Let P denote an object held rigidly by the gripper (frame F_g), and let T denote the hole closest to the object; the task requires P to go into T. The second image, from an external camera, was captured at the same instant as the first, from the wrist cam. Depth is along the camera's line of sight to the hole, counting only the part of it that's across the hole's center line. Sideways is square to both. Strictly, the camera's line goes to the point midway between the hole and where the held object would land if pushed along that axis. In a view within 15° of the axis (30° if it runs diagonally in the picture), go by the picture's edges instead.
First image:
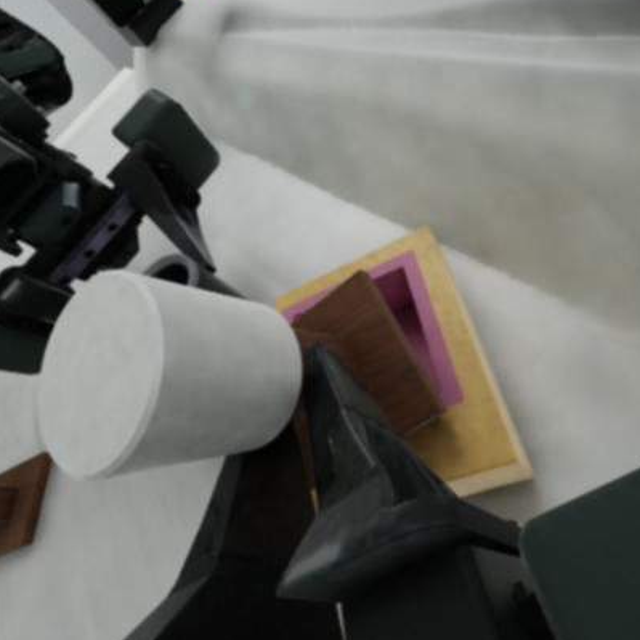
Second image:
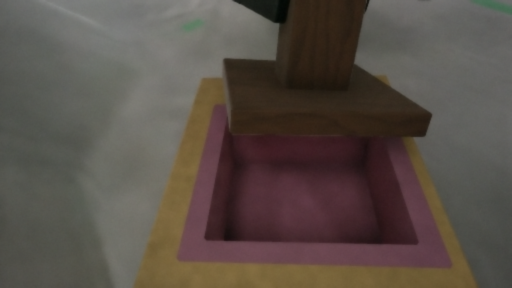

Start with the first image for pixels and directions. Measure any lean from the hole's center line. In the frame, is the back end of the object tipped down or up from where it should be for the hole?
down
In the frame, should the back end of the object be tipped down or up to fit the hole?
up
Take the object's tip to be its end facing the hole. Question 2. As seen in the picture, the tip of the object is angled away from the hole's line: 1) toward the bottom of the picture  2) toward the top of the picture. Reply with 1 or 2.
2
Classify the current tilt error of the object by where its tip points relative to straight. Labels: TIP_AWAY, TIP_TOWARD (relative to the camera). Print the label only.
TIP_AWAY
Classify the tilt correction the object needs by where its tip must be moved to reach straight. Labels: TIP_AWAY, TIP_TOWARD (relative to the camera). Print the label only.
TIP_TOWARD
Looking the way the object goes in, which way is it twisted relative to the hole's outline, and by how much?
Counterclockwise, 10.0°
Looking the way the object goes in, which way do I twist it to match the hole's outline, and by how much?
Clockwise, 10.0°
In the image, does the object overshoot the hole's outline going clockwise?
No.
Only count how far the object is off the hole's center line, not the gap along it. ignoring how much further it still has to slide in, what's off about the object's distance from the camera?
it's too close
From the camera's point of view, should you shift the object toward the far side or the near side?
The far side
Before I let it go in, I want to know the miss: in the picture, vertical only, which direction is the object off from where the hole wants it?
Down
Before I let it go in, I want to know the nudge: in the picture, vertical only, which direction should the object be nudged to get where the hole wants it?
Up
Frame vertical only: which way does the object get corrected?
Toward the top
